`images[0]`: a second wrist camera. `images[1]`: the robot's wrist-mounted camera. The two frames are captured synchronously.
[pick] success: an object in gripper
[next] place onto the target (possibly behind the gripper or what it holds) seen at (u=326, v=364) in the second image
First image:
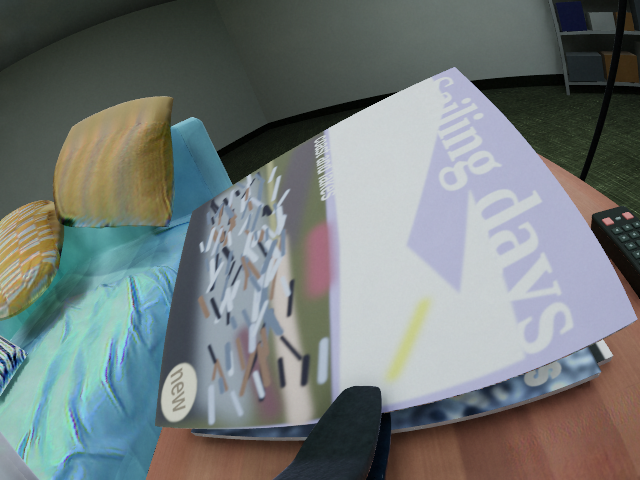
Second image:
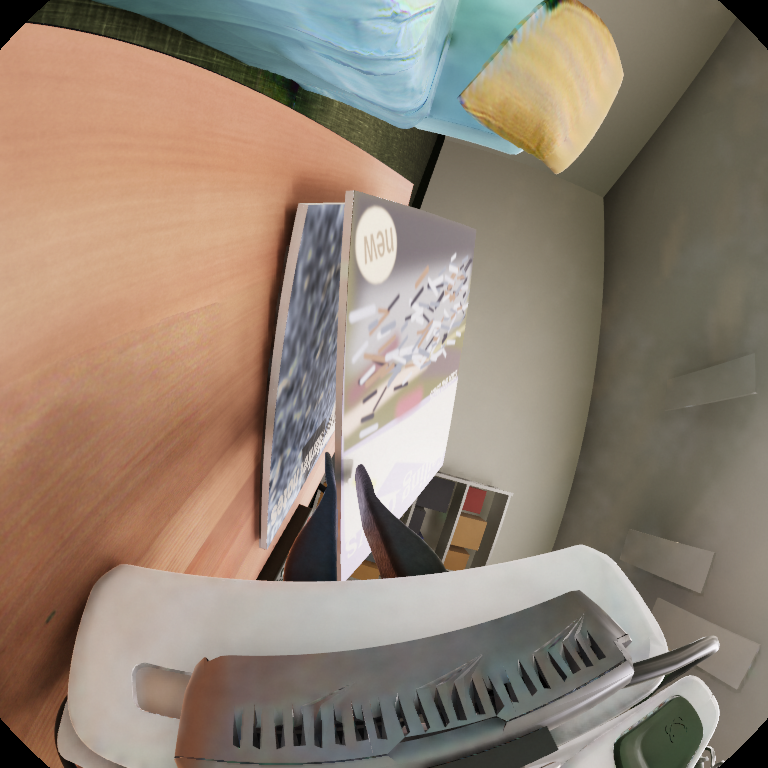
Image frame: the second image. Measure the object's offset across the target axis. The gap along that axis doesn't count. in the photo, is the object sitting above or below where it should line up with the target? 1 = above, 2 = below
1
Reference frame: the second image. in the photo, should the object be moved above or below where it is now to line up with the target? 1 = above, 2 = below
2
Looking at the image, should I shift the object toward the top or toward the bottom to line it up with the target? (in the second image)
Shift it toward the bottom of the image.
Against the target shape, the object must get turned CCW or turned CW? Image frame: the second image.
CCW
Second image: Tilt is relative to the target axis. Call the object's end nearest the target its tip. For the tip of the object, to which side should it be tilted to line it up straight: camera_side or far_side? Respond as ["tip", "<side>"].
["tip", "camera_side"]
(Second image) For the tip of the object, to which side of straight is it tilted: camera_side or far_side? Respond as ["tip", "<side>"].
["tip", "far_side"]
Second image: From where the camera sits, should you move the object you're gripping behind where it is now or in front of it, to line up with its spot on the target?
Behind
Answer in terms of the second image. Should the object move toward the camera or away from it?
away
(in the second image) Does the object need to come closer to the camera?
No.
